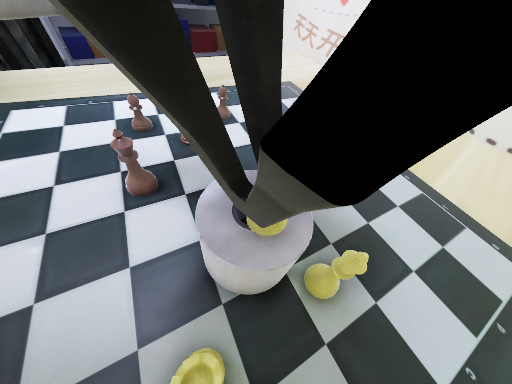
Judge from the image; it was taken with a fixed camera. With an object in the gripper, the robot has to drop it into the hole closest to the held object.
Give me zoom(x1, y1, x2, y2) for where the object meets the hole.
zoom(220, 170, 320, 270)
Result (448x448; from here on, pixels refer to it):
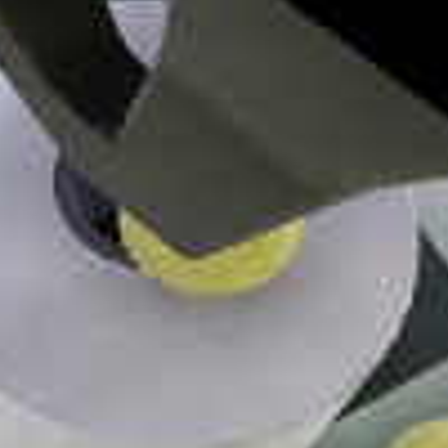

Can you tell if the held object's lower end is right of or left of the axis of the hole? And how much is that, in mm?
5.3 mm right

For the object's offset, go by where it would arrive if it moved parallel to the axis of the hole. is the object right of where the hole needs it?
yes

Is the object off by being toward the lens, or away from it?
Toward the lens, 3.8 mm.

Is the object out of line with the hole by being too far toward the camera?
Yes

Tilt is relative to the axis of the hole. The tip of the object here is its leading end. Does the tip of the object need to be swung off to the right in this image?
No.

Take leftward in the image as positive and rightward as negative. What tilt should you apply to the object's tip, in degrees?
5°

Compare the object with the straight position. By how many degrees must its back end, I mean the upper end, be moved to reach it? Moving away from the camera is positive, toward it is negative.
+5°
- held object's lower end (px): (209, 218)
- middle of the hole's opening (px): (162, 180)
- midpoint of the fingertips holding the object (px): (204, 144)
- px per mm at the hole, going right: 10.2
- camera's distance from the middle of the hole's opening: 8.3 cm
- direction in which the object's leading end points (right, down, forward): [-0.03, 0.59, 0.81]
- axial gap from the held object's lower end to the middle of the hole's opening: 1.5 mm
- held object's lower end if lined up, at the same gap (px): (164, 171)
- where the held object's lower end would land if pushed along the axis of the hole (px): (206, 227)
